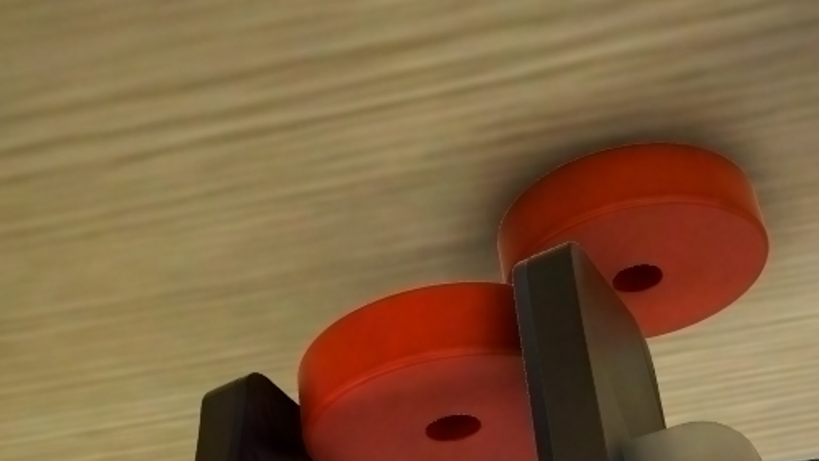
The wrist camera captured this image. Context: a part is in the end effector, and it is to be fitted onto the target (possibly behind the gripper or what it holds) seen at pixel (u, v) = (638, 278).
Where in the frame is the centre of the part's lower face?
[441, 359]

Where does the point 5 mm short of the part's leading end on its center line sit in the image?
[447, 394]

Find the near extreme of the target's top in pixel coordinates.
[633, 202]

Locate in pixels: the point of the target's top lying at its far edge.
[642, 342]

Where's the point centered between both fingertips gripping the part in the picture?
[419, 344]

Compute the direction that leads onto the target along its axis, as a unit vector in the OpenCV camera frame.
[-0.09, -0.84, 0.53]

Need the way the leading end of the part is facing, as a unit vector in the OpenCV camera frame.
[-0.11, -0.83, 0.54]

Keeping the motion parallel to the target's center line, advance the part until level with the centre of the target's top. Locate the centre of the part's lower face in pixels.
[429, 267]

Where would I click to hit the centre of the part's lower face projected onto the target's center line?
[659, 368]

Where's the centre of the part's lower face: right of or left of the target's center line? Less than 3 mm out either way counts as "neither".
left

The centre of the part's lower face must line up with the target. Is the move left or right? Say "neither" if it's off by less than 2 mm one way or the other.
right

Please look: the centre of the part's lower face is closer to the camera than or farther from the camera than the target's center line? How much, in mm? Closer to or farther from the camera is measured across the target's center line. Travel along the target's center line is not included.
13 mm closer

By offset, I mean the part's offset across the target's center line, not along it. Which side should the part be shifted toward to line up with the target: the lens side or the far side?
the far side

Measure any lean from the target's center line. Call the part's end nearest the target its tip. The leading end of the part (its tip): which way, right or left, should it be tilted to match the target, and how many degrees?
Right, 2°

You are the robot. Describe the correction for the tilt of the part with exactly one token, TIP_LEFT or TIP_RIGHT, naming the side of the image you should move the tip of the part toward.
TIP_RIGHT

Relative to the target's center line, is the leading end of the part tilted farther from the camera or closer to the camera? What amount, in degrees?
1° farther
